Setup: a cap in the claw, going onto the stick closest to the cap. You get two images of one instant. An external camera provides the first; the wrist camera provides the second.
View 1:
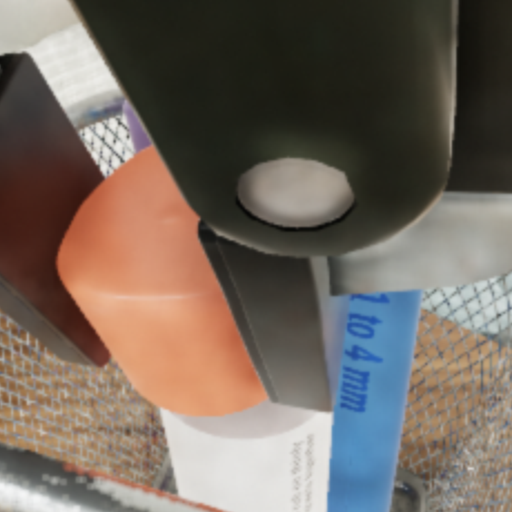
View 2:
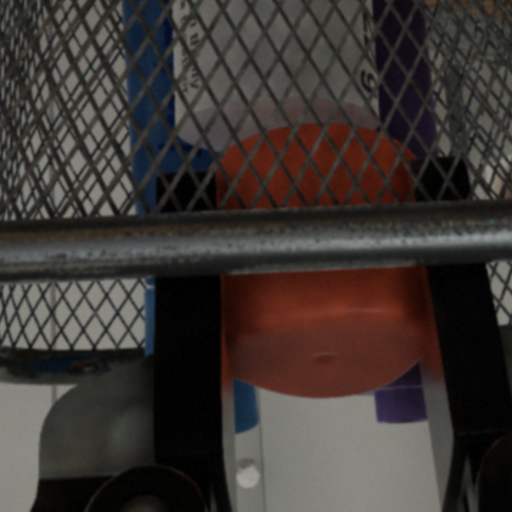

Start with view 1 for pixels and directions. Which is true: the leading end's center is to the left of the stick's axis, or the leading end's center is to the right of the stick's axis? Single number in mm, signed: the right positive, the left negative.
-4

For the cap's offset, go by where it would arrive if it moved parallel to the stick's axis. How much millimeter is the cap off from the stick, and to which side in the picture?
4 mm to the left

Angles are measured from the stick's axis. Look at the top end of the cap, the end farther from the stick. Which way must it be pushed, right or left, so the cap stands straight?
Right

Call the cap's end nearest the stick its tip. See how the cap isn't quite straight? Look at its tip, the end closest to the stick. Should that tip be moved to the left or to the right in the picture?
Left

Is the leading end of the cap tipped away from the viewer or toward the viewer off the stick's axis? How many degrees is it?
away, 16 deg

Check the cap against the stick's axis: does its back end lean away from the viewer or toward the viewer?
toward

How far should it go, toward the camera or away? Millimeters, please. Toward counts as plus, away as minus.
+1 mm

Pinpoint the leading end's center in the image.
(208, 328)

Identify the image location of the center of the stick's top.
(240, 368)

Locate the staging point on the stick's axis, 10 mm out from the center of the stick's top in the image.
(236, 317)

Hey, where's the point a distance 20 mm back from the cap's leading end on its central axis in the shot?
(177, 238)

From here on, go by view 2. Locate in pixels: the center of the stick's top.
(278, 129)

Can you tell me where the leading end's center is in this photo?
(313, 182)

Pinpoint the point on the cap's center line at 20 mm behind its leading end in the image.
(322, 325)

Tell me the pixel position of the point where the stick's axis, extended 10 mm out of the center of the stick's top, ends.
(281, 204)

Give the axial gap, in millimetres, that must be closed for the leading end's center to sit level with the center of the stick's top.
7 mm

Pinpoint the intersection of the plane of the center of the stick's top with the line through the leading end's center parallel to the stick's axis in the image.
(310, 127)

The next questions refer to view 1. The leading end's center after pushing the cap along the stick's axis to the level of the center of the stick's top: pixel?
(213, 364)

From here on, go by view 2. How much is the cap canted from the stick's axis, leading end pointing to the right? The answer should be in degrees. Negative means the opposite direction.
0

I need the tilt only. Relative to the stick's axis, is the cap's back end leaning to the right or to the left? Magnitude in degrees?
0 deg
